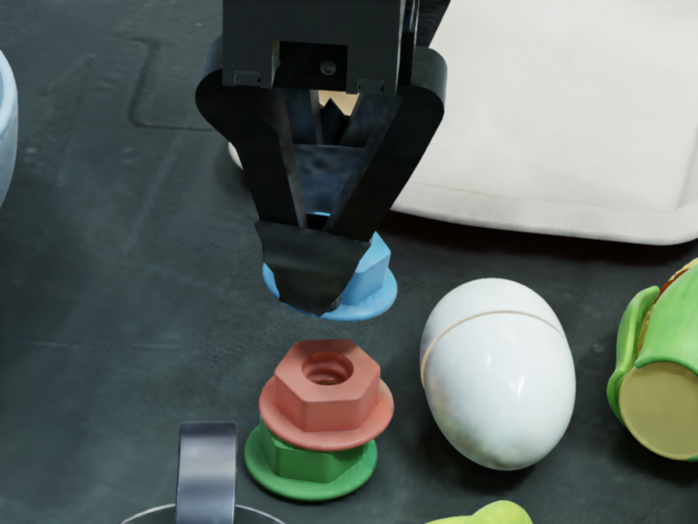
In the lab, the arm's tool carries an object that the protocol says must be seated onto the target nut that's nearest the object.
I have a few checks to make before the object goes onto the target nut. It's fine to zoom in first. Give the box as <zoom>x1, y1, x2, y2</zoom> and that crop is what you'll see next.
<zoom>160, 170, 440, 450</zoom>
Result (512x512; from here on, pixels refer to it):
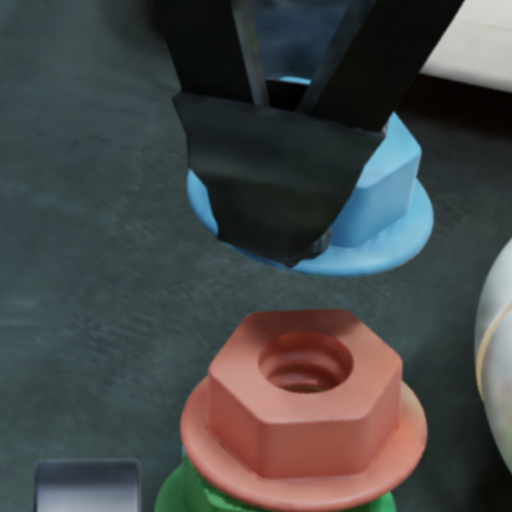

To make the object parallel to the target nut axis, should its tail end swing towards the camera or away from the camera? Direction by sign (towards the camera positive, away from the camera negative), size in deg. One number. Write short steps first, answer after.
Bottom at (308, 207)
10 mm back along its center line: (321, 147)
If it were straight, that would be at (310, 149)
The difference has a component of 2.5 px away from the camera
At about 4.39 px/mm, that's 2.5 / 4.39 = 0.6 mm
Its tail end leans asin(0.6 / 10) = 3° that way, so its bottom points towards the camera
Final answer: +3

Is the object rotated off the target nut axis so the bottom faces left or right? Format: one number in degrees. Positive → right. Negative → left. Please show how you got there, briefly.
Bottom at (308, 207)
10 mm back along its center line: (321, 147)
If it were straight, that would be at (310, 149)
The difference has a component of 11.1 px right
At about 7.34 px/mm, that's 11.1 / 7.34 = 1.5 mm
Its tail end leans asin(1.5 / 10) = 9° that way, so its bottom points left
Final answer: -9

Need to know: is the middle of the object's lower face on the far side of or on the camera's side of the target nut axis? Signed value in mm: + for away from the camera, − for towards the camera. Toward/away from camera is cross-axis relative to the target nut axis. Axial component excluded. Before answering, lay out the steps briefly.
Bottom at (308, 207), target nut at (305, 362)
Gap along the axis ≈ 16.6 mm
Pushed straight on, it lands at (306, 300)
Its miss has a component of 61.8 px away from the camera
Scale that way ≈ 4.59 px/mm
Offset = 61.8 / 4.59 = 13.5 mm
Final answer: +13.5
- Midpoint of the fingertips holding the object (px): (287, 197)
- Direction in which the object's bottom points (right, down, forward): [-0.18, 0.82, 0.55]
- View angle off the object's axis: 56°
